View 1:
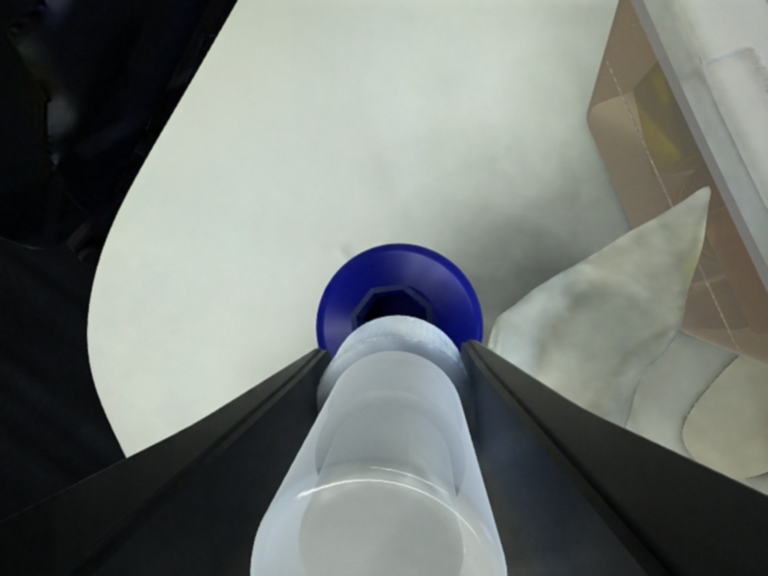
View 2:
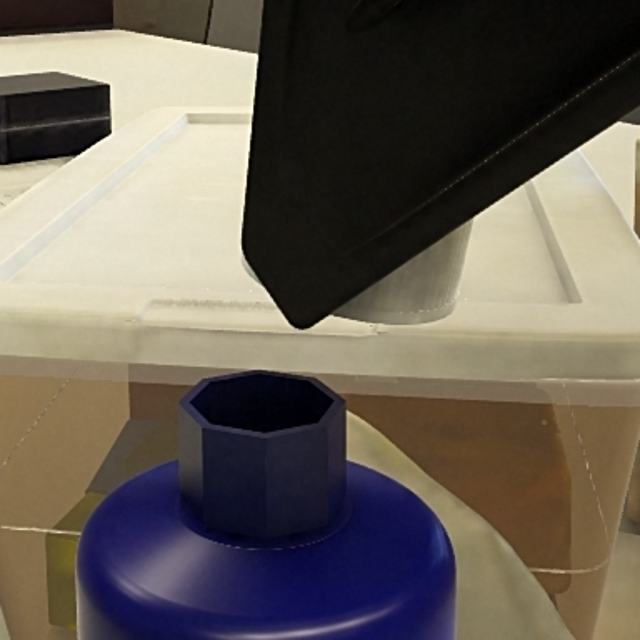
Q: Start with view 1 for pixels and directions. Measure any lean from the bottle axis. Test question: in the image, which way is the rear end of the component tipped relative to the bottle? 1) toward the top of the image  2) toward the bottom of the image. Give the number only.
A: 2

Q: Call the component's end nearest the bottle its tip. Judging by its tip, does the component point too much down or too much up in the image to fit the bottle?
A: up

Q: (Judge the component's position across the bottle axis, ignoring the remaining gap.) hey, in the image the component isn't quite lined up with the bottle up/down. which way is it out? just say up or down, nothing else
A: down

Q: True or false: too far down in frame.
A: True

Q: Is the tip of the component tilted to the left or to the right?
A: The tip is tilted to the left.

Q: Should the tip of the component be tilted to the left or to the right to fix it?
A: The tip should be tilted to the right.

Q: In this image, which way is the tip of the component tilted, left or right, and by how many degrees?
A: Left, 2 degrees

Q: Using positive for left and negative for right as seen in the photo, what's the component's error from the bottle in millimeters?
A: -2.6 mm

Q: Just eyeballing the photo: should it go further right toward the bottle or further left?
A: It should go further left.

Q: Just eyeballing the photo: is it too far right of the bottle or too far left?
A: It's too far right.
